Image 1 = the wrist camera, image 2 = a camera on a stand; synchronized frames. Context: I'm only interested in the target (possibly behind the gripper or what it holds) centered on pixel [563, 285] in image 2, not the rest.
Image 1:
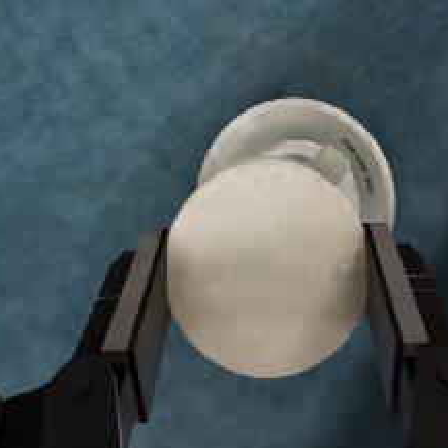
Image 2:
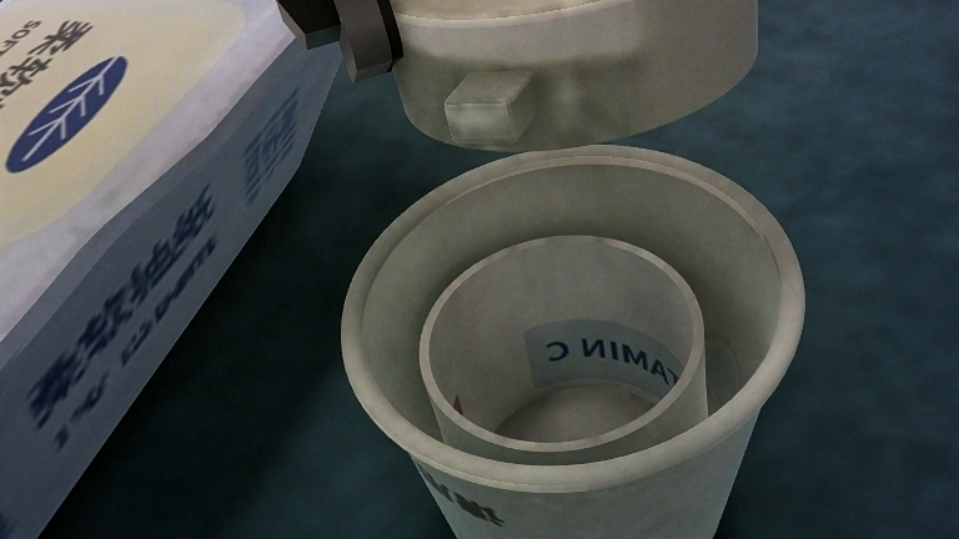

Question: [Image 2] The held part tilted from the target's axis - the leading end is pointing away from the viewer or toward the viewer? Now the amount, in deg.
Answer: Toward, 11.5°
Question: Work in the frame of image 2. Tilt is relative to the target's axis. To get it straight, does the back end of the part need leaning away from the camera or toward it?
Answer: Toward the camera
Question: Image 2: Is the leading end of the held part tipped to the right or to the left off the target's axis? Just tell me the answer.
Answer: Right
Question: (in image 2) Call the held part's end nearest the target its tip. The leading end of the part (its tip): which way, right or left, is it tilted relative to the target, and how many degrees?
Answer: Right, 1.5°
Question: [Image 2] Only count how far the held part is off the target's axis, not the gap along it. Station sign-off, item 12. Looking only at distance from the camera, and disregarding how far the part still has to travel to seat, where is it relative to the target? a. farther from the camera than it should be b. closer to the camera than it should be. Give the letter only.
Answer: a
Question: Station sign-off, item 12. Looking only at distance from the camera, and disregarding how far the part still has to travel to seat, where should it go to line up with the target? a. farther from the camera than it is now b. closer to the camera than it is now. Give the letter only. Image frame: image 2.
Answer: b
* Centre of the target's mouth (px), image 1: (296, 195)
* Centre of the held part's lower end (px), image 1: (267, 245)
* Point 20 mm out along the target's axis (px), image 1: (300, 195)
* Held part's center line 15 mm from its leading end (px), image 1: (267, 262)
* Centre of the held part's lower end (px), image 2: (576, 68)
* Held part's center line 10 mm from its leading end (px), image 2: (565, 5)
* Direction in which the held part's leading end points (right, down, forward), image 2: [0.20, 0.82, 0.53]
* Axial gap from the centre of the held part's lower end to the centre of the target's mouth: 28.9 mm
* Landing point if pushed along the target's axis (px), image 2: (594, 211)
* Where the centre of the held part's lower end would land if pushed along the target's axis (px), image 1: (266, 237)
